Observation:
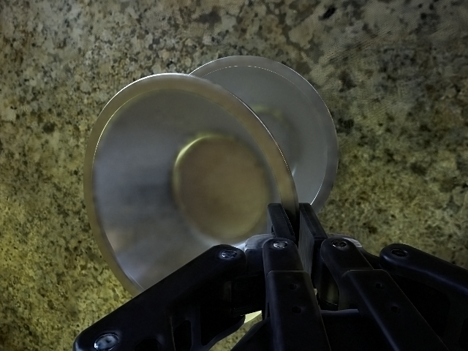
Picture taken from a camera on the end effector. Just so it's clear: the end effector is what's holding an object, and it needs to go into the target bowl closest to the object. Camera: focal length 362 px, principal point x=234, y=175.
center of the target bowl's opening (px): x=237, y=155
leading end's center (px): x=219, y=189
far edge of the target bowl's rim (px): x=165, y=182
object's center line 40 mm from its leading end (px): x=182, y=205
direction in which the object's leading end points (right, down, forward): [0.48, -0.19, 0.85]
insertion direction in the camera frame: [0.30, -0.13, 0.95]
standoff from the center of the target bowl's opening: 34.3 mm
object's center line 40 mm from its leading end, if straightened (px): x=194, y=201
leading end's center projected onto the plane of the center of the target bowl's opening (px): x=235, y=181

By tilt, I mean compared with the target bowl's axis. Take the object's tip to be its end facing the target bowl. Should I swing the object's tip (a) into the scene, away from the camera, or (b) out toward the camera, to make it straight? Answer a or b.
a

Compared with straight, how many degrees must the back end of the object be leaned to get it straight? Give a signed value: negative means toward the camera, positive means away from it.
-13°

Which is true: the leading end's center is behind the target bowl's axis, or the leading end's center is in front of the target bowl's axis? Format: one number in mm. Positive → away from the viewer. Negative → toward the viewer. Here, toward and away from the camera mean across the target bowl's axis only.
9.2

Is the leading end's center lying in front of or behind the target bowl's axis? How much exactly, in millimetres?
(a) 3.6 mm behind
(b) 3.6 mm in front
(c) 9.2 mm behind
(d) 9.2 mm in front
c

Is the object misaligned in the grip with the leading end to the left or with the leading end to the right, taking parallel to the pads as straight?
right

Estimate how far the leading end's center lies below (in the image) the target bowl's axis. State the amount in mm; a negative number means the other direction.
17.6
